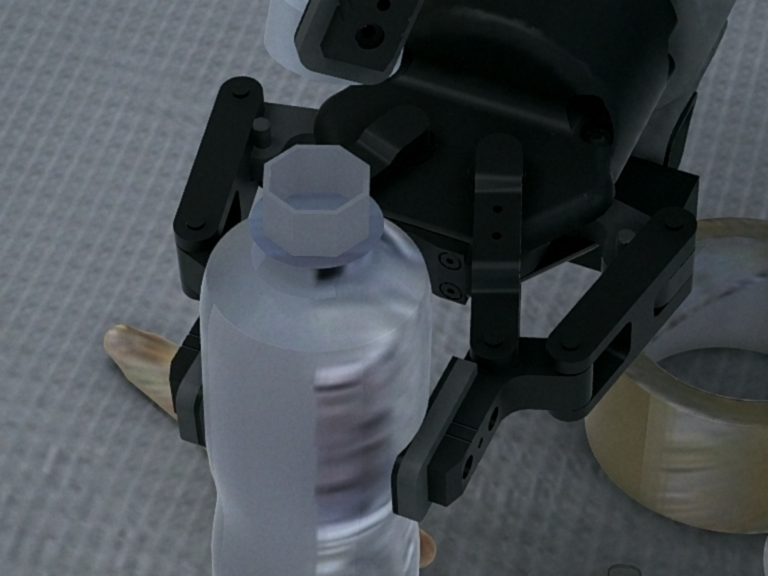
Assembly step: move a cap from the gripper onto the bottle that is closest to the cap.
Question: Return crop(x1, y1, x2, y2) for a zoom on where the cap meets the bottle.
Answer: crop(120, 0, 440, 320)
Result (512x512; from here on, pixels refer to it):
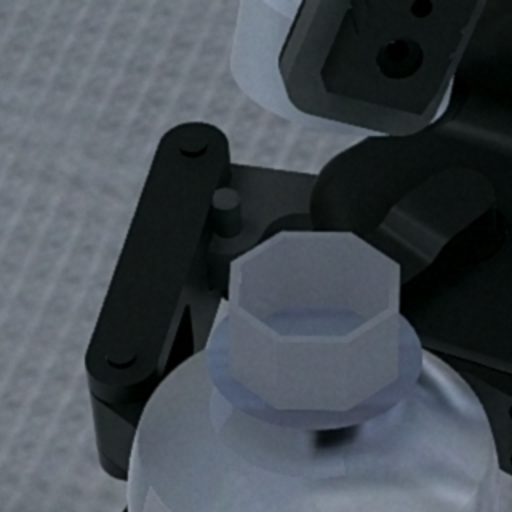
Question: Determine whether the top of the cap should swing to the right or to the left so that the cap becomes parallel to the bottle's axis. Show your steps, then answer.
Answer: Bottom at [339, 79]
10 mm back along its center line: [351, 17]
If it were straight, that would be at [340, 22]
The difference has a component of 11.1 px to the right
At about 7.16 px/mm, that's 11.1 / 7.16 = 1.6 mm
Its top leans asin(1.6 / 10) = 9° that way, so its bottom points to the left
=> left
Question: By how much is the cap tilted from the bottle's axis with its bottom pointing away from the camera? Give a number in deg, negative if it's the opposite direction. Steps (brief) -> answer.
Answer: Bottom at [339, 79]
10 mm back along its center line: [351, 17]
If it were straight, that would be at [340, 22]
The difference has a component of 6.6 px further from the camera
At about 4.32 px/mm, that's 6.6 / 4.32 = 1.5 mm
Its top leans asin(1.5 / 10) = 9° that way, so its bottom points nearer to the camera
=> -9
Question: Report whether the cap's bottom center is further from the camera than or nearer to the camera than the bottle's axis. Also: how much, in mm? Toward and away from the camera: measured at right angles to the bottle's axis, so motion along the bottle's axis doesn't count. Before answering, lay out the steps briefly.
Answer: Bottom at [339, 79], bottle at [314, 285]
Gap along the axis ≈ 26.3 mm
Pushed straight on, it lands at [338, 223]
Its miss has a component of 62.4 px further from the camera
Scale that way ≈ 4.46 px/mm
Offset = 62.4 / 4.46 = 14.0 mm
=> 14.0 mm further
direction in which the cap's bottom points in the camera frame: [-0.17, 0.82, 0.54]
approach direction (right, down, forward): [-0.02, 0.74, 0.68]
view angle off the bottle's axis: 50 degrees
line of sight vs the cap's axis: 62 degrees
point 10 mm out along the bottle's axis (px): [314, 231]
